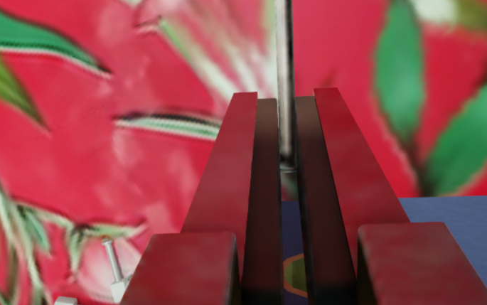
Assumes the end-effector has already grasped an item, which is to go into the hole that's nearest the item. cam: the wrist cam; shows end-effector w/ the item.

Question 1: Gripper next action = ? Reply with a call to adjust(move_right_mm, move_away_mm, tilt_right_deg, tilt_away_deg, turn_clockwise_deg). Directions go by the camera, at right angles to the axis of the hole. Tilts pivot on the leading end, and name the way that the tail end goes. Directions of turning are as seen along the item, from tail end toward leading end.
adjust(3.9, -1.4, 0, -7, 0)
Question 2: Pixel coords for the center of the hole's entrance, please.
(314, 273)
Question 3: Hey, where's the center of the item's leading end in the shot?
(288, 168)
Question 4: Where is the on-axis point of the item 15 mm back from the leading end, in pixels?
(285, 74)
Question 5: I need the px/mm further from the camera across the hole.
3.5
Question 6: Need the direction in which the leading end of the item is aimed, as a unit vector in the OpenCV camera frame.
[0.04, 0.97, 0.24]
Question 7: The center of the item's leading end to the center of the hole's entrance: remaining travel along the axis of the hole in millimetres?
19 mm
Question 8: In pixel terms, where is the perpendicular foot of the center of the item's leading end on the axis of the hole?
(313, 172)
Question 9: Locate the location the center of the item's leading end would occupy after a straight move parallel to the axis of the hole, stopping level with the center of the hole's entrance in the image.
(291, 268)
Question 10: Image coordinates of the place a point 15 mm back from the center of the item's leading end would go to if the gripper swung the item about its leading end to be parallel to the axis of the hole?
(285, 76)
